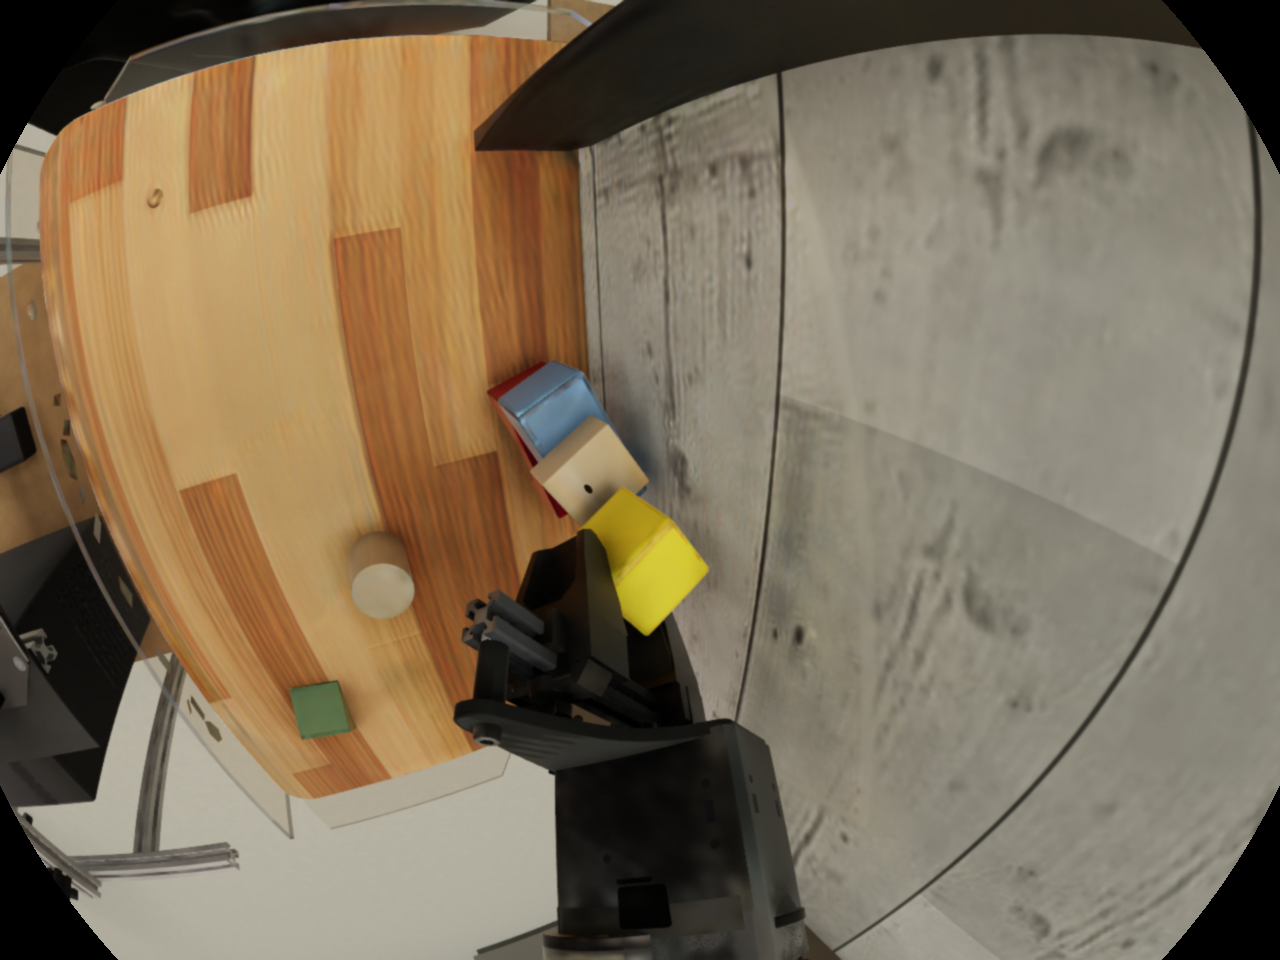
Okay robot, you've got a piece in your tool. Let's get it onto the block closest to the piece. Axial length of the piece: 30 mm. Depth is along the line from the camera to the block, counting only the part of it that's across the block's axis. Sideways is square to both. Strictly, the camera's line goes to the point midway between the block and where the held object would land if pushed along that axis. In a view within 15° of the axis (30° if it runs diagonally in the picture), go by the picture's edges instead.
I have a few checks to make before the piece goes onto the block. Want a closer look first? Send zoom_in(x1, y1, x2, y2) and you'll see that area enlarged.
zoom_in(410, 390, 710, 690)
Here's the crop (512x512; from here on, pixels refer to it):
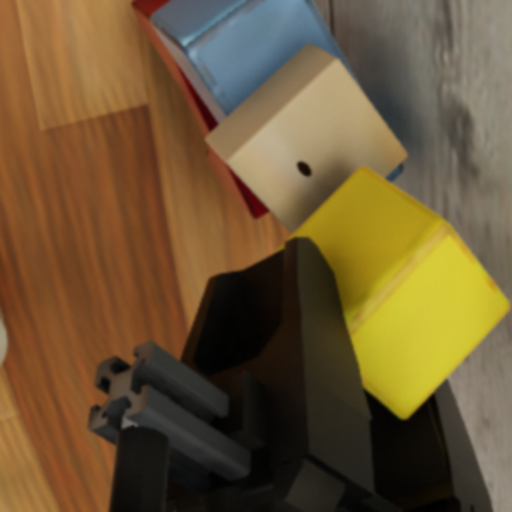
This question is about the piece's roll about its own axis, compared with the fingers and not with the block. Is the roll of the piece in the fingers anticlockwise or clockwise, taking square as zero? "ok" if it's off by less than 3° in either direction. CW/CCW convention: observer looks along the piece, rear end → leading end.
ok
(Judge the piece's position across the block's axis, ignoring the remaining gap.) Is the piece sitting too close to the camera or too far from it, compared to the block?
Too far
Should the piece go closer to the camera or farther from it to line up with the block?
Closer
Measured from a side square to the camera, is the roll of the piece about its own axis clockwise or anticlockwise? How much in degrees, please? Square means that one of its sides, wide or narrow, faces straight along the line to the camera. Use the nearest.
4° clockwise
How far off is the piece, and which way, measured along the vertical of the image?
12 mm toward the bottom
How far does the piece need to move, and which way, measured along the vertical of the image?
12 mm toward the top
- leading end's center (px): x=344, y=257
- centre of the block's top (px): x=323, y=159
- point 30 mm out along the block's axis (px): x=403, y=223
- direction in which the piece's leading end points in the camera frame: [-0.53, -0.33, 0.78]
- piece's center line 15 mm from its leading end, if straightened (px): x=383, y=294
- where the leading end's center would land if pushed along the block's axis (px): x=320, y=234
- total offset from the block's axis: 17 mm
